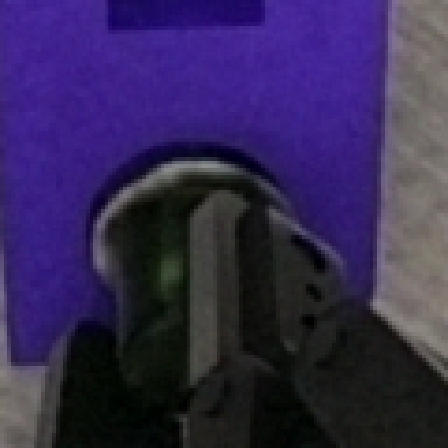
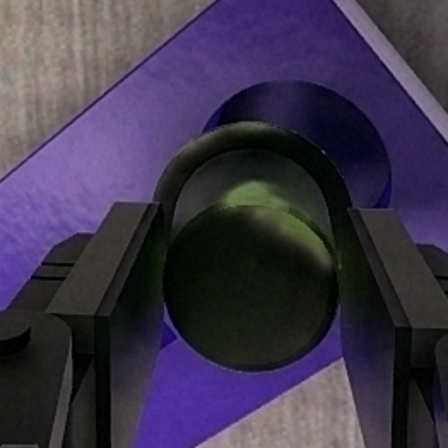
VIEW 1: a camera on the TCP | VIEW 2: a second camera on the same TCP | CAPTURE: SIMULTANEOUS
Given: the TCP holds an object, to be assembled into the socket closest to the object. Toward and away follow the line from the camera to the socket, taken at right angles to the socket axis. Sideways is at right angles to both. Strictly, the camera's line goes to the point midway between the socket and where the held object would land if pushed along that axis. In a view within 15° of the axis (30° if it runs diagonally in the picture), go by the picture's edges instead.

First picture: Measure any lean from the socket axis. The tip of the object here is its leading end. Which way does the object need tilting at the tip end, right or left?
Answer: Left
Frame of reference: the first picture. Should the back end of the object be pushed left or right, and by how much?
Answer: Right, 5°
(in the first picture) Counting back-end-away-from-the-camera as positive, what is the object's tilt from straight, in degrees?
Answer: 10 degrees
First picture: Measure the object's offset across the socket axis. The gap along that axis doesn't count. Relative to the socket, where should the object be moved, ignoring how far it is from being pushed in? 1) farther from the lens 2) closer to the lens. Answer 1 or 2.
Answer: 1
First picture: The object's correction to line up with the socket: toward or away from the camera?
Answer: Away
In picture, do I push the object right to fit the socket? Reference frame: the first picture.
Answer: No
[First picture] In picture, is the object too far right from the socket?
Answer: Yes
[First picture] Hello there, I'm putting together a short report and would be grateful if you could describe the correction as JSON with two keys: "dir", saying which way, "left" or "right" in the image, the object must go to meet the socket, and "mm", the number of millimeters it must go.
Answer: {"dir": "left", "mm": 0.9}
